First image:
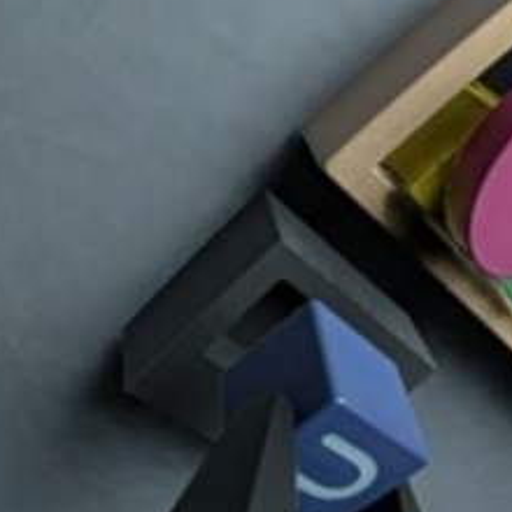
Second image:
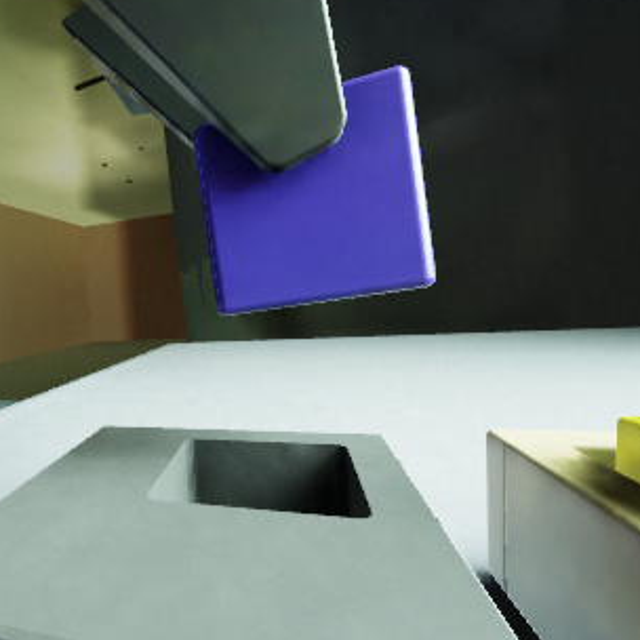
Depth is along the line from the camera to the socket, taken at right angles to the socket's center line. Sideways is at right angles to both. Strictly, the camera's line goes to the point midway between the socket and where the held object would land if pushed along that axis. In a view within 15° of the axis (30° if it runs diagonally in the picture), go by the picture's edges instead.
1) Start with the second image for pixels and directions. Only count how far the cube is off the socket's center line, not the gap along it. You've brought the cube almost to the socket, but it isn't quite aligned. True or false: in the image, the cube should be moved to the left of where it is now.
True
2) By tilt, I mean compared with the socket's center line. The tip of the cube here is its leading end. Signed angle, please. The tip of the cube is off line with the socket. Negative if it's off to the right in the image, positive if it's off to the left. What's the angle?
-5°
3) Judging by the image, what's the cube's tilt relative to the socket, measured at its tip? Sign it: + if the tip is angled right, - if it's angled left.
5°
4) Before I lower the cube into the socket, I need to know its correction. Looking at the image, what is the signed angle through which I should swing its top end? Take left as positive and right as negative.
-5°
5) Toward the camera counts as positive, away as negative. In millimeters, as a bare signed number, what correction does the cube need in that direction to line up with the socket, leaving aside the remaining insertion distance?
8.8
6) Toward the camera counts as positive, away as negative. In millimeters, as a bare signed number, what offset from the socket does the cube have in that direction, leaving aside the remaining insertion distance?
-8.8
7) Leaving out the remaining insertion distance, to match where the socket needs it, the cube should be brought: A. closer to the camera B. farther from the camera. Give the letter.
A
